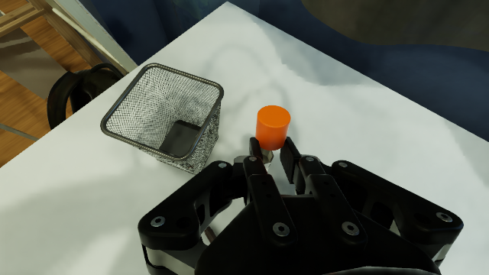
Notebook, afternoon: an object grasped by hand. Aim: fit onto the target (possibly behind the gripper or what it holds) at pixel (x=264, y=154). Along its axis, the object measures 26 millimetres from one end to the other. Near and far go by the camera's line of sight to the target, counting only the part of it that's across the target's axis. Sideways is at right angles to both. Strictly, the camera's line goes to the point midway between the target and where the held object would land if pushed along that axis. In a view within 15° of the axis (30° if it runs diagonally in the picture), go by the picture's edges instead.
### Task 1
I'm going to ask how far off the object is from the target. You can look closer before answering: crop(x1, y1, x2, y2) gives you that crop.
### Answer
crop(230, 90, 330, 190)
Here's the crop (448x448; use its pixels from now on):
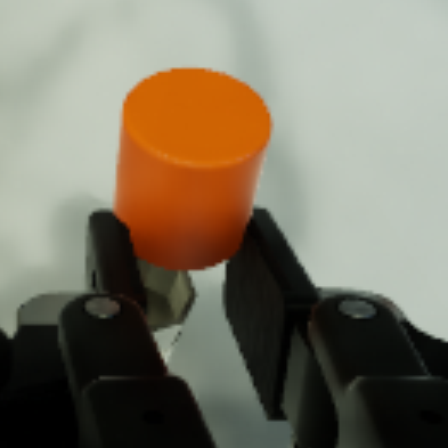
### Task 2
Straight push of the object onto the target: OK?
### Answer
Not yet. Tilt the object's top 7° to the right and 17° toward the viewer, pivoting on its bottom. Then slide it straight on.
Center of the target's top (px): (153, 290)
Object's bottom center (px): (179, 222)
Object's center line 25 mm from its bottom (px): (196, 118)
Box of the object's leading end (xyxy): [112, 174, 245, 274]
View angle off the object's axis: 43°
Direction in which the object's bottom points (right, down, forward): [-0.02, 0.68, 0.74]
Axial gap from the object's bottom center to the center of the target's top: 38.1 mm
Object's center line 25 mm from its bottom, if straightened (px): (201, 158)
